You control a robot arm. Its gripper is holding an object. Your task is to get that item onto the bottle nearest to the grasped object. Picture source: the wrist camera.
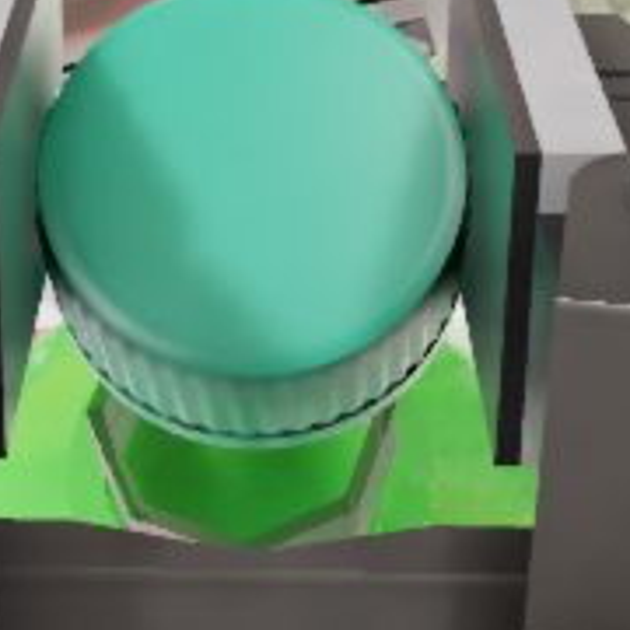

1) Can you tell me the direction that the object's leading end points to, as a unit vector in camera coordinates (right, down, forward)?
[0.05, 0.44, 0.90]

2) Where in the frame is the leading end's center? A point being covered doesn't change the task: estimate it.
[256, 245]

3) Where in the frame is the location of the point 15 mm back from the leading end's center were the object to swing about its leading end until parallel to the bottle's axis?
[247, 150]

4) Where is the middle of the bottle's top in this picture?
[241, 404]

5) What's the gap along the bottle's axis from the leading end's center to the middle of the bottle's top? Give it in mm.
21.2 mm

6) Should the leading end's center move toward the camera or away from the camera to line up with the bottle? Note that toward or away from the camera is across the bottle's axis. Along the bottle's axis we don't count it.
Toward

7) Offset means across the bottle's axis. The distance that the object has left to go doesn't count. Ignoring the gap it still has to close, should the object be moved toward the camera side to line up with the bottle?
Yes

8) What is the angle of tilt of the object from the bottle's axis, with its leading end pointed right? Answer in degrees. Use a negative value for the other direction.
0

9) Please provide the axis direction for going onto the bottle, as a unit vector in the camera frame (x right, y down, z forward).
[0.07, 0.54, 0.84]

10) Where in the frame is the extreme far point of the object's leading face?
[235, 60]

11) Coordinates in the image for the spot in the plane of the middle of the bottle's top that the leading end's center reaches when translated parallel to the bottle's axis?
[267, 357]

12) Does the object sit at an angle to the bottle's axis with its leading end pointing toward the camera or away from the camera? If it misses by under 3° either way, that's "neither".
Away

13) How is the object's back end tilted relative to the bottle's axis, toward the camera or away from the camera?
Toward

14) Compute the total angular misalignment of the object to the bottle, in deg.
6°
